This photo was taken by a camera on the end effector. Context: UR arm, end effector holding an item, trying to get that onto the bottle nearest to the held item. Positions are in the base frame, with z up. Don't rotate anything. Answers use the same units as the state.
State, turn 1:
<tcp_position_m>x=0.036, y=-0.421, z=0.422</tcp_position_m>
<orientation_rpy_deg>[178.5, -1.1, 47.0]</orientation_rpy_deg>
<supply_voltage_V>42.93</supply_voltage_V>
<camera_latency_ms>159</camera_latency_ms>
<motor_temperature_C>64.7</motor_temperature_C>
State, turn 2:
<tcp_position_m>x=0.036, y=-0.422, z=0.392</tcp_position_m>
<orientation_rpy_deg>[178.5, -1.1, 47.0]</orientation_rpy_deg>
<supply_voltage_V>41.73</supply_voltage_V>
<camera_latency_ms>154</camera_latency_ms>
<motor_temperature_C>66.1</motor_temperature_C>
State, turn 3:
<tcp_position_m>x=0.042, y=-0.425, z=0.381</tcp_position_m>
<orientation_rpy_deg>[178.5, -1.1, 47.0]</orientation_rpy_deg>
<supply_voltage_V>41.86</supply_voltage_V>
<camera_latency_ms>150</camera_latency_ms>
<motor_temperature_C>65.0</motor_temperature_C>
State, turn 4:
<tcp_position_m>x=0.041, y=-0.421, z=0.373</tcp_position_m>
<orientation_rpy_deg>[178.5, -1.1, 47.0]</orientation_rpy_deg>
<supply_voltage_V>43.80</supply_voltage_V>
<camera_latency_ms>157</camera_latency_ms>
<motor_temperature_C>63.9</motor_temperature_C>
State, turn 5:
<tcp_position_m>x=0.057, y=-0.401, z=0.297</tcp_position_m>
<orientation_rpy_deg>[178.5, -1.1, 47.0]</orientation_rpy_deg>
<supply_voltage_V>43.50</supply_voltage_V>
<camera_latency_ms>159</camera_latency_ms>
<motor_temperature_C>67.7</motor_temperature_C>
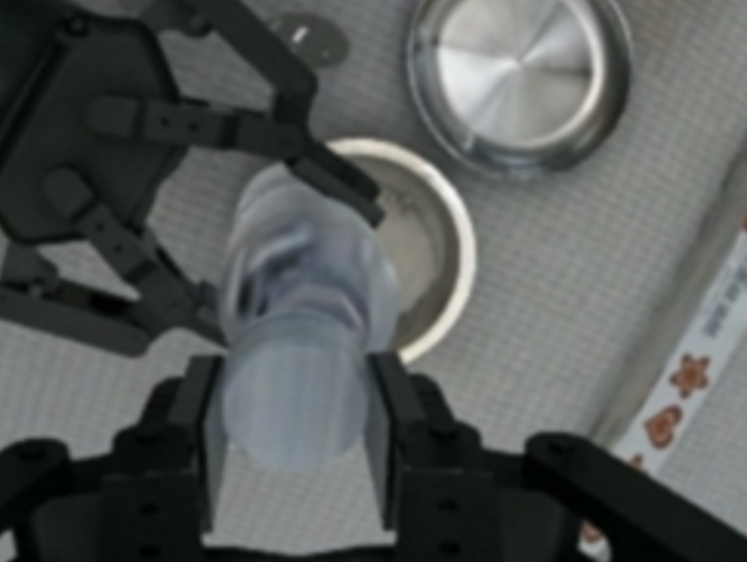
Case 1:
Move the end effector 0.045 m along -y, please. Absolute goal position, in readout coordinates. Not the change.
x=0.057, y=-0.446, z=0.297
